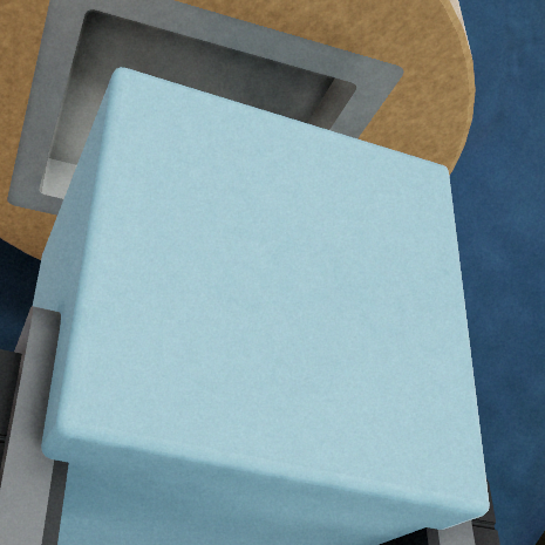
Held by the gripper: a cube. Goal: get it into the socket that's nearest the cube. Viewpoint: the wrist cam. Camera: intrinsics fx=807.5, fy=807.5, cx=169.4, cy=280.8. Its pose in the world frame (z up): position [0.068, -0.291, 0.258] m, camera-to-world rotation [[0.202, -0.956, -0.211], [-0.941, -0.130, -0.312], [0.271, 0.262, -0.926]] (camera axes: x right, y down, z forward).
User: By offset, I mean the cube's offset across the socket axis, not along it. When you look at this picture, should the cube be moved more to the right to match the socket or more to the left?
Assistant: left
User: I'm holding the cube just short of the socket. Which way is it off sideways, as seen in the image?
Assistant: Right.
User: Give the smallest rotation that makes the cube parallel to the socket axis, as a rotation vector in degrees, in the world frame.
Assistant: [1, 4, 0]
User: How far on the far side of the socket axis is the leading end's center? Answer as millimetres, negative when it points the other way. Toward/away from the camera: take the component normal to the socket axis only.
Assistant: -17
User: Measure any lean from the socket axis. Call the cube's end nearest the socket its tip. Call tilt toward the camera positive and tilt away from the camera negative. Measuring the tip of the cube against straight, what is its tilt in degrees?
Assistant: +4°
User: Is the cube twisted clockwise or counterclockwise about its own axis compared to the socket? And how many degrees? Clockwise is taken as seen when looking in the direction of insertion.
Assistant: Clockwise, 2°
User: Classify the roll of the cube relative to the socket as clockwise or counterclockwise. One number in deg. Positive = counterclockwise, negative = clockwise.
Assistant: -2
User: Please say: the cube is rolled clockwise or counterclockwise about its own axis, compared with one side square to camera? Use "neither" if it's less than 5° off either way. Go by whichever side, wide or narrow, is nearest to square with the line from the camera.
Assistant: Clockwise
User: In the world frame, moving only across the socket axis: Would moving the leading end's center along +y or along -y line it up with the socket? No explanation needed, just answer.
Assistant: +y
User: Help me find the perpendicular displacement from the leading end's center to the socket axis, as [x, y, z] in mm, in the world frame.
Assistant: [-13.4, 1.3, -12.7]
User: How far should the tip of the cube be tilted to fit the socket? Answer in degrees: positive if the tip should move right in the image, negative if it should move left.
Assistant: -2°
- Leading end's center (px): (223, 213)
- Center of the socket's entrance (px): (184, 143)
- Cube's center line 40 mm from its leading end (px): (210, 452)
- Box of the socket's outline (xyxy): [38, 7, 359, 242]
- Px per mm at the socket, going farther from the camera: 3.5
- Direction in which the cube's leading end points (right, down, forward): [0.08, -0.86, 0.51]
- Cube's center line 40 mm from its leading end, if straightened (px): (220, 446)
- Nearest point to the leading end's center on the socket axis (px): (177, 271)
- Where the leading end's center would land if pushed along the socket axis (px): (225, 79)
